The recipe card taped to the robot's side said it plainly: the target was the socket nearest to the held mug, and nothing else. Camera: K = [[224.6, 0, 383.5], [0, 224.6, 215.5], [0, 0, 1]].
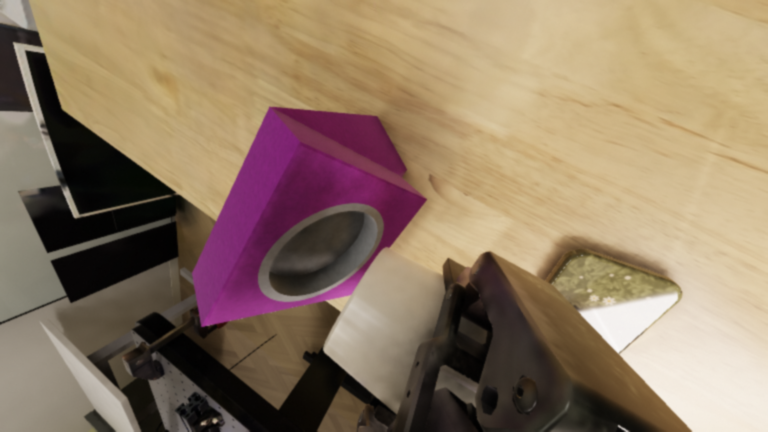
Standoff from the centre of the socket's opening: 27 mm

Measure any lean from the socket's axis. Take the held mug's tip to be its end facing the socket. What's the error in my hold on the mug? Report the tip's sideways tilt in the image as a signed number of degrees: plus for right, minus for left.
-23°

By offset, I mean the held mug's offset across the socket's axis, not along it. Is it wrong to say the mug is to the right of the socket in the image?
No

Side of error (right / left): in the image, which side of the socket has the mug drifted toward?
Right

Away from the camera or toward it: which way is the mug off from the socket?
away

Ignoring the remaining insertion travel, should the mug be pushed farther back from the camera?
No.
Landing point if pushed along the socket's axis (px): (336, 262)
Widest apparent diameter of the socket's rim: 122 px
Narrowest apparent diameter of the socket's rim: 63 px
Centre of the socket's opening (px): (330, 256)
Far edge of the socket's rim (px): (344, 277)
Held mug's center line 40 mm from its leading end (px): (413, 331)
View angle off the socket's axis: 58 deg
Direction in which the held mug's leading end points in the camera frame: [-0.86, -0.50, 0.14]
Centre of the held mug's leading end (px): (356, 294)

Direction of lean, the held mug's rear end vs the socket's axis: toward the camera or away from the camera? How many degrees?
Away, 17 deg
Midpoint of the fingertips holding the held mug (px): (426, 308)
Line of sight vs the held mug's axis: 86 deg
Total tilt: 28 deg
